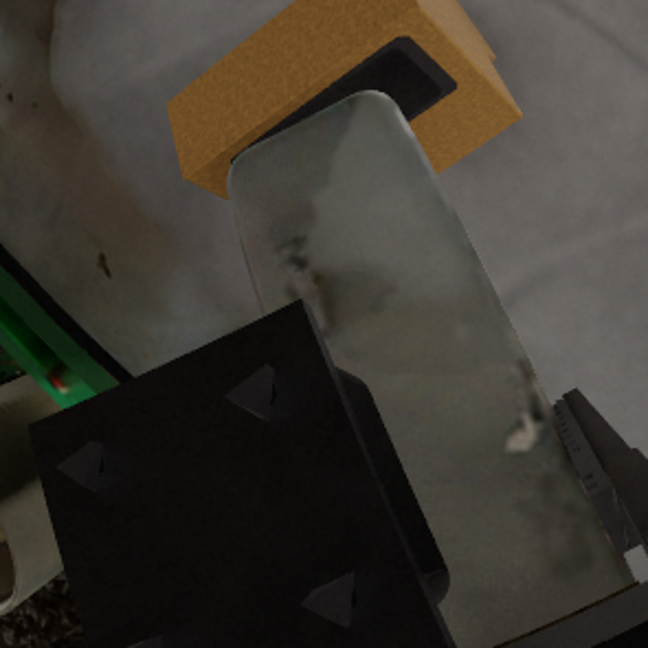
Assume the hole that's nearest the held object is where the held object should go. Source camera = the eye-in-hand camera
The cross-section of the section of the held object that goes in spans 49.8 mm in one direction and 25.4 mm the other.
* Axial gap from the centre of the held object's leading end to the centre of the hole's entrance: 4 mm

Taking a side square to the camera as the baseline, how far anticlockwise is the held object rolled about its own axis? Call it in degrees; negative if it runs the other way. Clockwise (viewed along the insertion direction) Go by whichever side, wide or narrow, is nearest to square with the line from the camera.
9

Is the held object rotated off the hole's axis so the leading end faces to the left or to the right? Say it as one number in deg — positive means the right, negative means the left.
-1

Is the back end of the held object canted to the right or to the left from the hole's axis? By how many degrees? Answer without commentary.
1° right

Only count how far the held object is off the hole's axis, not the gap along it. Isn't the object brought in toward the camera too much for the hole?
Yes

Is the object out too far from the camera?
No
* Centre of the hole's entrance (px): (344,124)
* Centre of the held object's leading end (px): (315,142)
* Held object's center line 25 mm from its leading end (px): (344,215)
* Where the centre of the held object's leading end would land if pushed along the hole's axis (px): (311,132)

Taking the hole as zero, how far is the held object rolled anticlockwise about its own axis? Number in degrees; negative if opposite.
-14

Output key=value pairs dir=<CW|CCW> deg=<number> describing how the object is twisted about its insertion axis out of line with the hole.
dir=CW deg=14
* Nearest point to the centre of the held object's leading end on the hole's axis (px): (348,134)
